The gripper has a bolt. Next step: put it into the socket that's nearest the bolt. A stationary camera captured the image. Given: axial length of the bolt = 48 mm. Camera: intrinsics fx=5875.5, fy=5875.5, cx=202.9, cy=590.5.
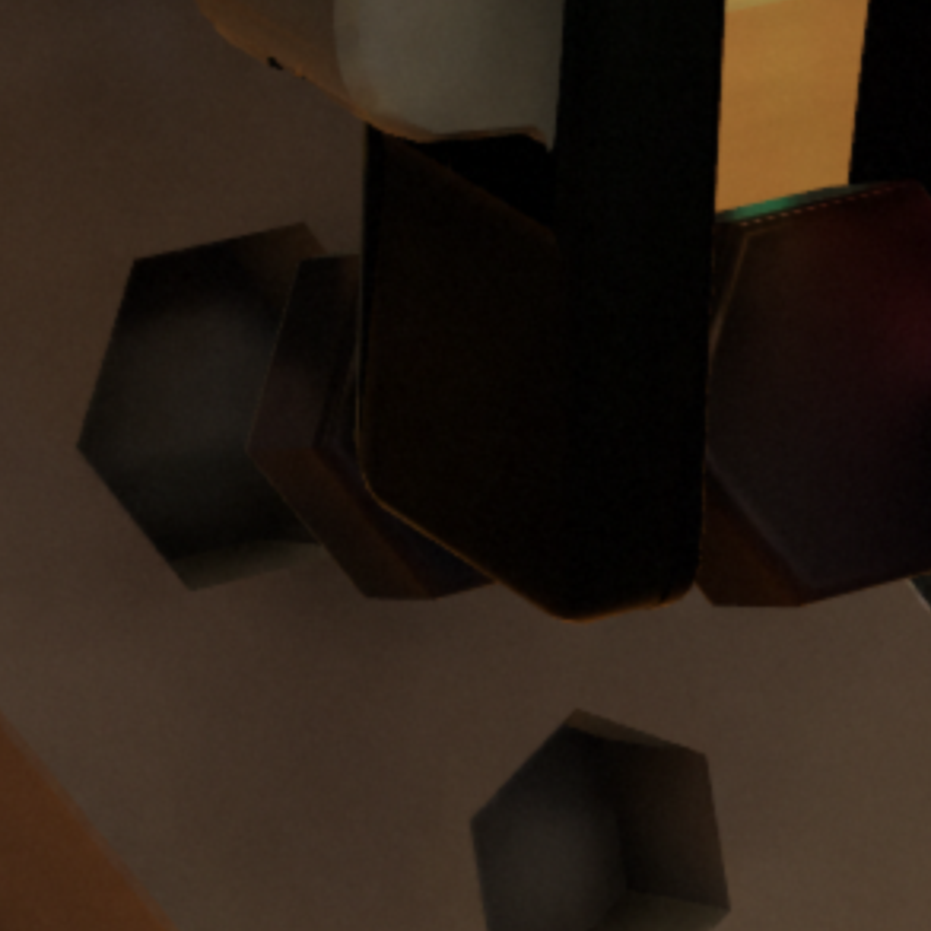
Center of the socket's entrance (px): (247, 406)
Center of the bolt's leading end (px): (406, 409)
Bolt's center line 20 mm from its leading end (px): (582, 402)
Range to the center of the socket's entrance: 35.5 cm
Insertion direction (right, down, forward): [-0.47, -0.06, 0.88]
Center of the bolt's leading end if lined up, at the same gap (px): (396, 417)
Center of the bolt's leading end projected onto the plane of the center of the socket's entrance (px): (256, 399)

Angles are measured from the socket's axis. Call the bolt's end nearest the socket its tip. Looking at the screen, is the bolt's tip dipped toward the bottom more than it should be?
Yes

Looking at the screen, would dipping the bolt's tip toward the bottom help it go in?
No

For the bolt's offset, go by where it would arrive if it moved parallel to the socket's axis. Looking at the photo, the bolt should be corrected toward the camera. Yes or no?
Yes

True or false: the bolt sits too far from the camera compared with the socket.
True

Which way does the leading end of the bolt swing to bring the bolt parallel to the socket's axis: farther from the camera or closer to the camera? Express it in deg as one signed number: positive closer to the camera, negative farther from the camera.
1
